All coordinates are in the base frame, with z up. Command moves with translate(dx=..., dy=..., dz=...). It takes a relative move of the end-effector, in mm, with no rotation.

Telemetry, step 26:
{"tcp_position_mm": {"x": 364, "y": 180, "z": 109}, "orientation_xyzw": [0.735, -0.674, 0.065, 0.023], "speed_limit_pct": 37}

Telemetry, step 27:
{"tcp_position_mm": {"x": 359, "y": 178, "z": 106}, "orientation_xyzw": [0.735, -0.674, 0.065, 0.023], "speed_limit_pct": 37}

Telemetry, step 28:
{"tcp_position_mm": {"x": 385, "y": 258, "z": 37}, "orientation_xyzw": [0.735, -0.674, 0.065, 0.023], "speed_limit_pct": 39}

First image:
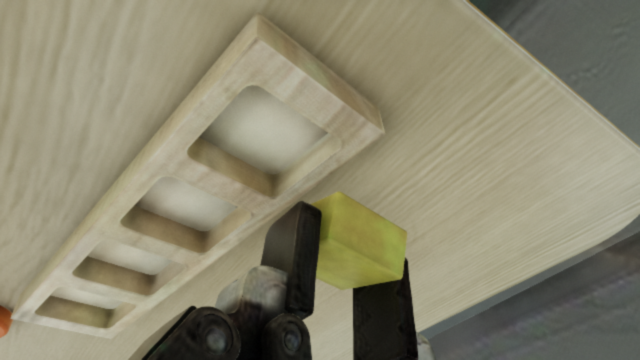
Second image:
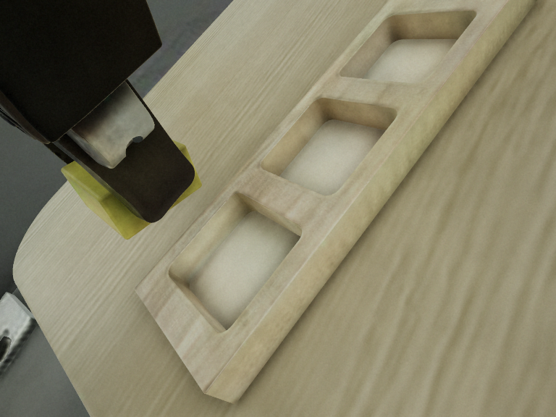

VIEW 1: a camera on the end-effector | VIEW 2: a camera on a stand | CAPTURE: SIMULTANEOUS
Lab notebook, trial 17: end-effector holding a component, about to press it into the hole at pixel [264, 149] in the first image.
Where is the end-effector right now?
{"x": 385, "y": 258, "z": 37}

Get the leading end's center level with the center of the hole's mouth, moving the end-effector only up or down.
translate(dx=0, dy=0, dz=-18)

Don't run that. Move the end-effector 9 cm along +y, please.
translate(dx=0, dy=90, dz=0)

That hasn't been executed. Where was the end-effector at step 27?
{"x": 359, "y": 178, "z": 106}
